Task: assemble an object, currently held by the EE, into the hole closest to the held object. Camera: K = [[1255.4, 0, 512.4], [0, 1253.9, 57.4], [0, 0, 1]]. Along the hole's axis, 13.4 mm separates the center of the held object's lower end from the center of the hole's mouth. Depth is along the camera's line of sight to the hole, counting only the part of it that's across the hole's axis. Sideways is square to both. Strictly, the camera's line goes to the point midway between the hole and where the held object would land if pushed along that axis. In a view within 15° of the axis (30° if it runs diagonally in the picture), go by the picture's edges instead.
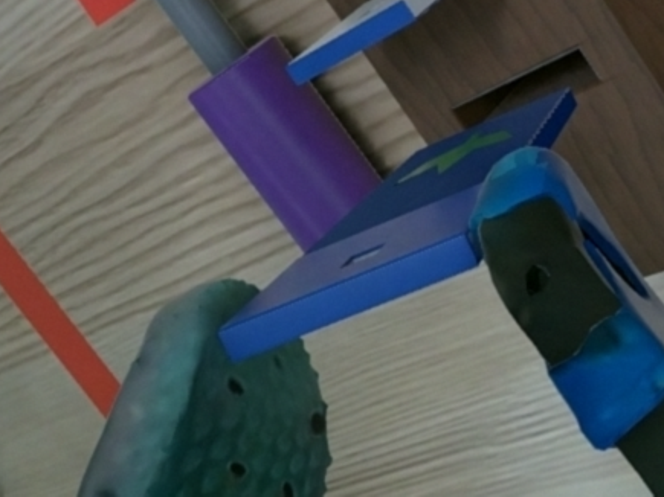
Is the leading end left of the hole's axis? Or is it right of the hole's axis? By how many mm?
Right, 0.5 mm
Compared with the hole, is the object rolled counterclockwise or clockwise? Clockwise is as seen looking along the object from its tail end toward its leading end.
Clockwise
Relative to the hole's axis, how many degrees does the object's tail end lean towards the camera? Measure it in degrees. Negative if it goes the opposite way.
26
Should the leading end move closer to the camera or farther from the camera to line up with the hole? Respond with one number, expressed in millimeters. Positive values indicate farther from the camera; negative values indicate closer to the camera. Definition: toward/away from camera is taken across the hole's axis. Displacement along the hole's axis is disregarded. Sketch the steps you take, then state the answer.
Leading end at (495, 128), hole at (520, 96)
Gap along the axis ≈ 13.4 mm
Pushed straight in, it lands at (533, 86)
Its miss has a component of 16.2 px closer to the camera
Scale that way ≈ 4.87 px/mm
Offset = 16.2 / 4.87 = 3.3 mm
Answer: 3.3
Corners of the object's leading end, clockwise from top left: (415, 150), (569, 85), (578, 105), (424, 169)
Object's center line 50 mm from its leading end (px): (414, 221)
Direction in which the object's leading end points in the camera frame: [0.17, -0.15, 0.97]
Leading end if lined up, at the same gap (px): (482, 138)
